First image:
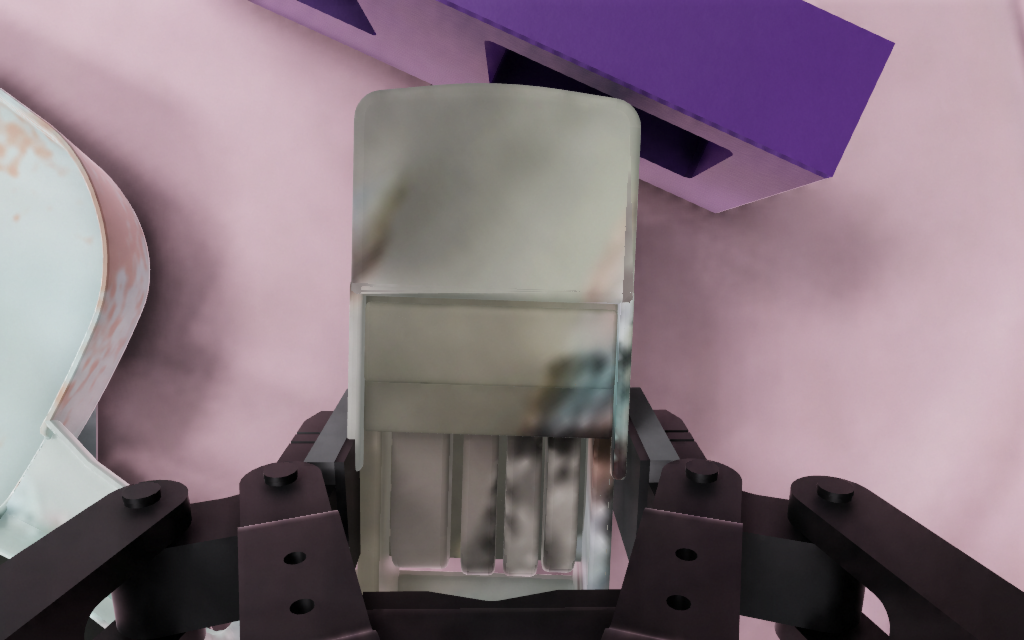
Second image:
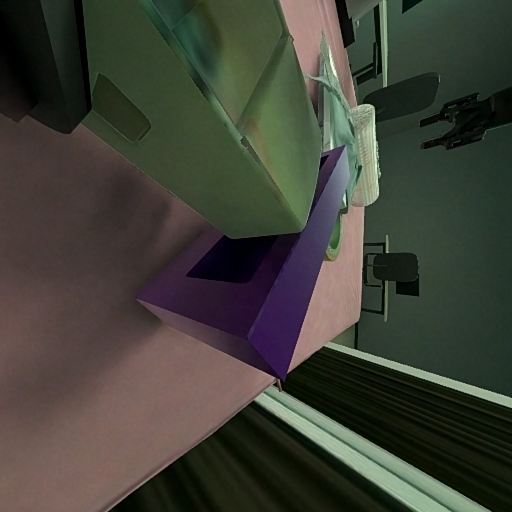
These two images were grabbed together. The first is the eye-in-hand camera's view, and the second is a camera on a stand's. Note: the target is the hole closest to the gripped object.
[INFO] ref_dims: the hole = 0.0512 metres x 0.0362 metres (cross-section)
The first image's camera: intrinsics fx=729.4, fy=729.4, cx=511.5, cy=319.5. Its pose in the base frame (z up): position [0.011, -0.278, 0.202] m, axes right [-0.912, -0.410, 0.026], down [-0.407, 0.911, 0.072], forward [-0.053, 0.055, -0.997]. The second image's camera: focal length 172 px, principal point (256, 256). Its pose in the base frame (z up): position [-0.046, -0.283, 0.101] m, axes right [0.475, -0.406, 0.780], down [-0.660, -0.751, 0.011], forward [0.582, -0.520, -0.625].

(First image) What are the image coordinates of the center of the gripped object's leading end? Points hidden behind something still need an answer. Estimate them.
(499, 102)
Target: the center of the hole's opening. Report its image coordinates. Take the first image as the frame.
(599, 117)
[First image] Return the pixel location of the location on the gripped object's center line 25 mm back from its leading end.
(495, 235)
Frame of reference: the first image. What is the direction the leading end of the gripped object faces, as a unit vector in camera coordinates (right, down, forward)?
[0.03, -1.00, -0.07]
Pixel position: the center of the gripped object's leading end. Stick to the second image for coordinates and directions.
(279, 195)
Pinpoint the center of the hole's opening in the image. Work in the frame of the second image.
(244, 238)
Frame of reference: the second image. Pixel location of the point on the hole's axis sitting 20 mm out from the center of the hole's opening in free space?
(222, 198)
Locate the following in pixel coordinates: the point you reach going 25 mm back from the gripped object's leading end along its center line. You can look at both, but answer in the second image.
(246, 146)
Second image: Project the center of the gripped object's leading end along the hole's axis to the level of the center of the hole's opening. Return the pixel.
(285, 212)
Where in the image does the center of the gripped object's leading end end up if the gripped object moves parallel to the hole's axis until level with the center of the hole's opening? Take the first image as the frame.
(518, 60)
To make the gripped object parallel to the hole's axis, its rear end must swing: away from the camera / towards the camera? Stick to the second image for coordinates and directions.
away
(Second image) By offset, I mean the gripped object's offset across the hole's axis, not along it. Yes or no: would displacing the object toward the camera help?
Yes
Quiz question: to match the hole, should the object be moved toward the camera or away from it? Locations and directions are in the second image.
Toward it
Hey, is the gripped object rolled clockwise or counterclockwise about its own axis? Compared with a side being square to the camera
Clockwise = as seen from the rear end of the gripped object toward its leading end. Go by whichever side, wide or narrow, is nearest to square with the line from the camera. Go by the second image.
clockwise
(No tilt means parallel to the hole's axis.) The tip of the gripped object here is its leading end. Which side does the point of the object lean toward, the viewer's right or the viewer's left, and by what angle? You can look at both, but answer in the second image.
The viewer's right, 14°
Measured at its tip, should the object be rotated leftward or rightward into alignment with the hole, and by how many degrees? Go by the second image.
Leftward, 14°
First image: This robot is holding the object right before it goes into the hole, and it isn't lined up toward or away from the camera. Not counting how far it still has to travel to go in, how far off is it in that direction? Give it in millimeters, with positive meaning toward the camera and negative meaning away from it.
+13 mm
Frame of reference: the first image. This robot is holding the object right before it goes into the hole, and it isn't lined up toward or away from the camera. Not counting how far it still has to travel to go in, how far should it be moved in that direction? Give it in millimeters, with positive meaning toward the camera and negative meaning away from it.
-13 mm
